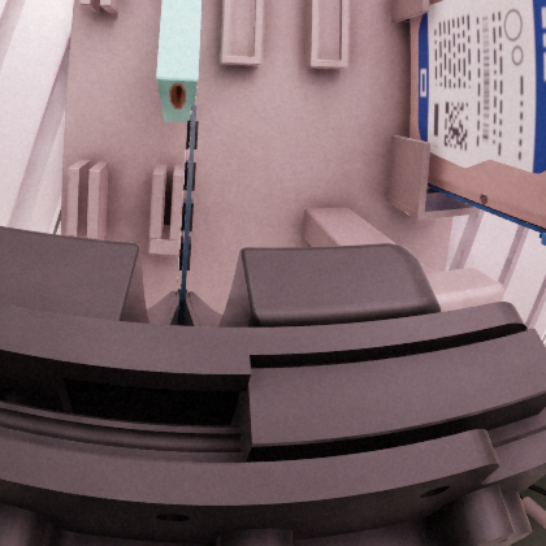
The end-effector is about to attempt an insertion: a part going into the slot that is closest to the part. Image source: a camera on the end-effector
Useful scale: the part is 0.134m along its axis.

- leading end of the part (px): (193, 108)
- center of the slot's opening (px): (177, 97)
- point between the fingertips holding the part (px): (181, 301)
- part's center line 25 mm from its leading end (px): (189, 184)
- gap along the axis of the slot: 3.2 mm
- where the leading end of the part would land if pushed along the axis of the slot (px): (193, 99)
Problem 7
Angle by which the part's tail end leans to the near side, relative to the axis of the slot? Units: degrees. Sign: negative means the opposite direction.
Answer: -8.4
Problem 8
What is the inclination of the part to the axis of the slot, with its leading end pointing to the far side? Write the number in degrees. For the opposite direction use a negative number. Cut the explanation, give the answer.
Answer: -8.4
